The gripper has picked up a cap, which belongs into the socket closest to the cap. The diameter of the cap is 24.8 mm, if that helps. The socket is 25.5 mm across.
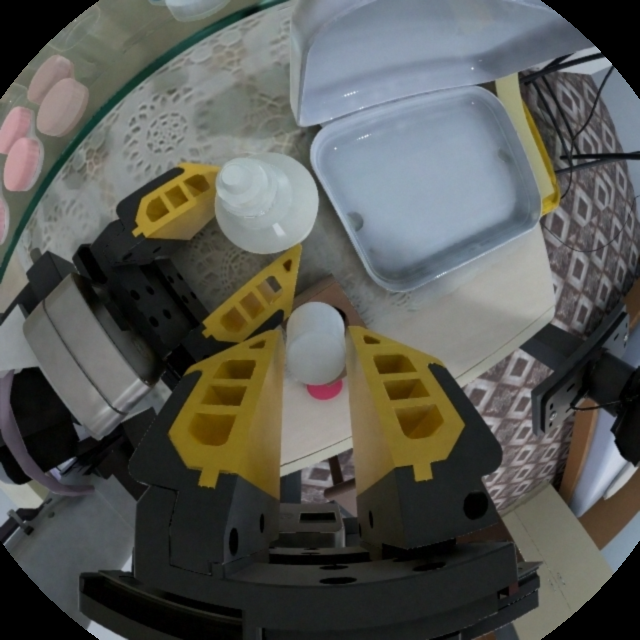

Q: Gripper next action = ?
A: Move the cap 6.5 mm right and 14.3 mm away from the camera. Then guide it straight in.
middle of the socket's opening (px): (328, 326)
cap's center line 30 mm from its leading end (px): (315, 359)
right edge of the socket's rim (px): (349, 323)
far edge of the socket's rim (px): (331, 346)
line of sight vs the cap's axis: 19°
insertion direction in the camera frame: [-0.04, -0.31, 0.95]
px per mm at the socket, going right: 1.7
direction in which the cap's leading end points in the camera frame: [-0.02, -0.29, 0.96]
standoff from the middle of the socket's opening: 41.2 mm
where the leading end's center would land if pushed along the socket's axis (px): (313, 305)
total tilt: 2°
